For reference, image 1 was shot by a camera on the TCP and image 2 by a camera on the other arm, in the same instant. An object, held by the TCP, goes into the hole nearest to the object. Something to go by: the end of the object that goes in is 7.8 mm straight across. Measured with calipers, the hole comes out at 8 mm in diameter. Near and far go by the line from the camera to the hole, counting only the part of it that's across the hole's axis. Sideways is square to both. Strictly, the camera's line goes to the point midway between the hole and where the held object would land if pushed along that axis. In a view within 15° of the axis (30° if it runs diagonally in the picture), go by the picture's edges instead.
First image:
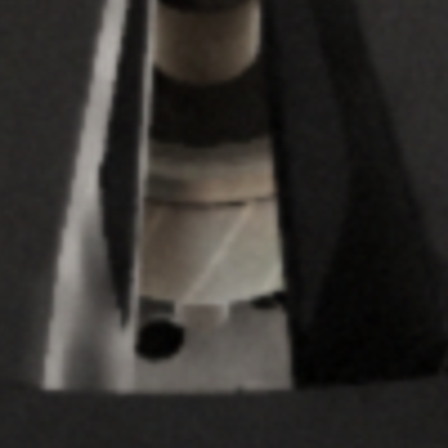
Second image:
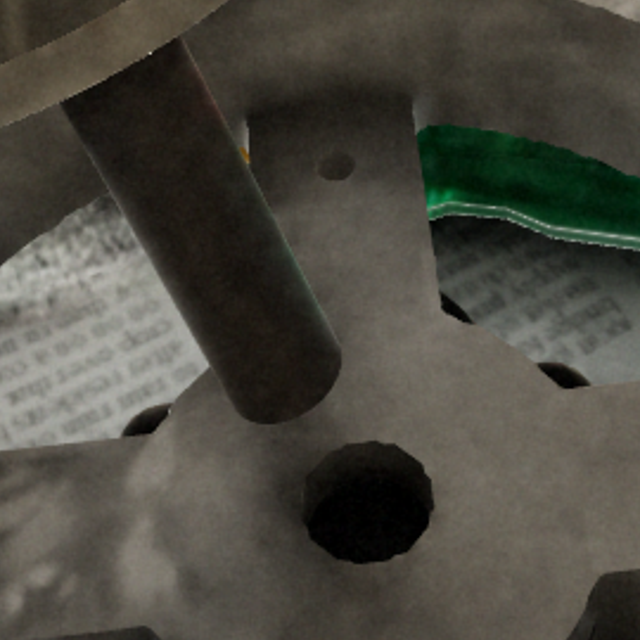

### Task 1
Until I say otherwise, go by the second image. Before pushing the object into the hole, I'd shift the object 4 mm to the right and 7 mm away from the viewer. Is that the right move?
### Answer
Not yet. That move goes the wrong way. Swing the object's back end 16° to the right and 7° toward the viewer, pivoting on its leading end. Move the object 4 mm to the right and 7 mm toward the viewer. Then push it straight in.

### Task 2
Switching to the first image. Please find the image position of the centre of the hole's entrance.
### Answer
(156, 337)

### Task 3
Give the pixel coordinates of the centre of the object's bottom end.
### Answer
(201, 309)

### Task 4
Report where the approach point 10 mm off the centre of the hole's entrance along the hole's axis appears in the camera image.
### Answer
(143, 323)

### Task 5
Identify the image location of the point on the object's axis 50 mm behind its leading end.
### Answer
(202, 122)

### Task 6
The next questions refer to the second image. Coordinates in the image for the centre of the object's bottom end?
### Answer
(285, 372)

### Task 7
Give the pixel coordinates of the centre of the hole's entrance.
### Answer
(366, 500)

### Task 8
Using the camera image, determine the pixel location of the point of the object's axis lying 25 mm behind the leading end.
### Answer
(132, 90)

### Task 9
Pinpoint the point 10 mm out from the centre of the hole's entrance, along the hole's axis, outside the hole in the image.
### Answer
(359, 404)

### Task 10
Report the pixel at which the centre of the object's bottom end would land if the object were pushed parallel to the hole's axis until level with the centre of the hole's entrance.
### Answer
(290, 415)

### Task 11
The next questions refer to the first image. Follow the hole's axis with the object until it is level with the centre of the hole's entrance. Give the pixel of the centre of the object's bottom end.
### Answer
(206, 316)

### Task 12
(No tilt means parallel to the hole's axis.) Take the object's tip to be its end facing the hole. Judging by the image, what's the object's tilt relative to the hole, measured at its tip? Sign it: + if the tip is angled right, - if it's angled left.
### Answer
-16°

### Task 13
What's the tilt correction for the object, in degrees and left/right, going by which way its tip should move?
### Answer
16° right
